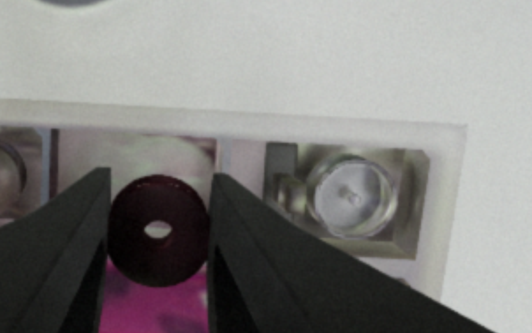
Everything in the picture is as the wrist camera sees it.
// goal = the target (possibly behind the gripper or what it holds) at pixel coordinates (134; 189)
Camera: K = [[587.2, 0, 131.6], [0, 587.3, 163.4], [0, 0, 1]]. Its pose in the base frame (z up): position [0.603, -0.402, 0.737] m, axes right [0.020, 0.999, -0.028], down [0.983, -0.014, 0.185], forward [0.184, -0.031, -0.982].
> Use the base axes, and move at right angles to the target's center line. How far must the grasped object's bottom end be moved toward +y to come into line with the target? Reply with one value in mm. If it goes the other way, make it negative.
-5.6
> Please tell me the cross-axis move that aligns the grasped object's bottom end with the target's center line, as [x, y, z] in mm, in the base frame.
[0.1, -5.6, 0.0]
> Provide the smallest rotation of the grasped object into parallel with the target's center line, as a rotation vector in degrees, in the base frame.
[0, 0, 0]
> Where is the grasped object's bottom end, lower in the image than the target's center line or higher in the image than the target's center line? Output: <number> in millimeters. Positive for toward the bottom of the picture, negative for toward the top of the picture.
-0.2
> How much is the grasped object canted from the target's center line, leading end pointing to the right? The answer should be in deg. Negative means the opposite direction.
0
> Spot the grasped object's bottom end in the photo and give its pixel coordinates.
x=157, y=223
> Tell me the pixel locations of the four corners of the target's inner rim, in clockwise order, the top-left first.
x=50, y=128, x=224, y=138, x=215, y=248, x=47, y=238
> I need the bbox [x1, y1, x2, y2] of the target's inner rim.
[47, 128, 224, 248]
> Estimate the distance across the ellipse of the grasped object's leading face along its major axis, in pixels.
101 px
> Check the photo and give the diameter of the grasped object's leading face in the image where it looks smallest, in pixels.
97 px
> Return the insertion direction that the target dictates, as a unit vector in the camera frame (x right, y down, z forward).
[0.03, -0.18, 0.98]
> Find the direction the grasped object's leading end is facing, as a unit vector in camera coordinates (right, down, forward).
[0.03, -0.18, 0.98]
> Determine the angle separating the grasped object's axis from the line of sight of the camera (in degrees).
16°
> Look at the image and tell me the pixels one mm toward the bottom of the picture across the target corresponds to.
3.8
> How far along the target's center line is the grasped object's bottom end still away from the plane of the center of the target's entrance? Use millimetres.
Unclear when looking along the axis: probably 26 to 42 mm. A look from the side would settle it.
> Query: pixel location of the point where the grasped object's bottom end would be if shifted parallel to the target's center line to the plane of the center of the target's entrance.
x=155, y=188
